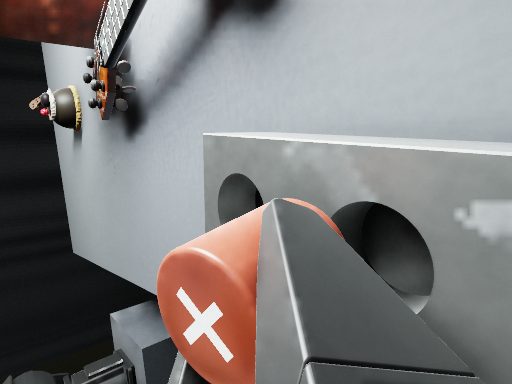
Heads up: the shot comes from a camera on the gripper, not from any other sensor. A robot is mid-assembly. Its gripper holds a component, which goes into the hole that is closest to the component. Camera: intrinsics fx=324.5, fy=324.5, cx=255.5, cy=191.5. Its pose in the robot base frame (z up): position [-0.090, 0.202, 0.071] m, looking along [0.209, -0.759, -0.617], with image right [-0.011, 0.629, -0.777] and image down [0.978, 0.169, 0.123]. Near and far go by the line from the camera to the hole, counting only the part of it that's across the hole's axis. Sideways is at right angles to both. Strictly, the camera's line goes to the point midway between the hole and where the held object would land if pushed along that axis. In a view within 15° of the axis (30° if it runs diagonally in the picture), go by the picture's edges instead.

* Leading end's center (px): (296, 251)
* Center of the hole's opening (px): (369, 261)
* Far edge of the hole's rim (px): (327, 275)
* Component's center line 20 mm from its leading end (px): (246, 287)
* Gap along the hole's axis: 11.3 mm
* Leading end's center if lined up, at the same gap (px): (341, 274)
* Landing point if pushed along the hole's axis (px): (325, 241)
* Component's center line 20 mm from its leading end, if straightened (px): (231, 272)
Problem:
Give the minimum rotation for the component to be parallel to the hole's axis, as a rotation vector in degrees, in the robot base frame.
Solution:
[13, -5, 0]
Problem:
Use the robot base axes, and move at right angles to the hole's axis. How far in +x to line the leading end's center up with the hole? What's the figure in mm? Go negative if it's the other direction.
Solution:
+0.9
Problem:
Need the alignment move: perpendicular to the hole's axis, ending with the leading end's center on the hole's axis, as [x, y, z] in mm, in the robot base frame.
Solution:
[0.9, 13.7, 0.0]
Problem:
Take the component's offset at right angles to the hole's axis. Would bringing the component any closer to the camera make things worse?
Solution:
No
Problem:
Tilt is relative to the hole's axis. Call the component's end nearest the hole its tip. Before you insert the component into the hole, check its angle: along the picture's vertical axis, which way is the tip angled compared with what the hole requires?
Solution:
Up
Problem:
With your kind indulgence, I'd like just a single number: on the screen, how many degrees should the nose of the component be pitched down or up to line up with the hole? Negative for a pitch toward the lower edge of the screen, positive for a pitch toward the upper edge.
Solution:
-12°
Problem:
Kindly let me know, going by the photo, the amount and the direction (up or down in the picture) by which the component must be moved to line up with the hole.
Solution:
Down, 8.6 mm
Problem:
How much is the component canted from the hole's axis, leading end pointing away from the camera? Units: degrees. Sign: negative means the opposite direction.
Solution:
+8
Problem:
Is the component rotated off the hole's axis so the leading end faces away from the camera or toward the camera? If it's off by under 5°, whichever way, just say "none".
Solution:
Away
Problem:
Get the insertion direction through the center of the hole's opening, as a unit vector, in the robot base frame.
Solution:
[0.00, 0.00, -1.00]
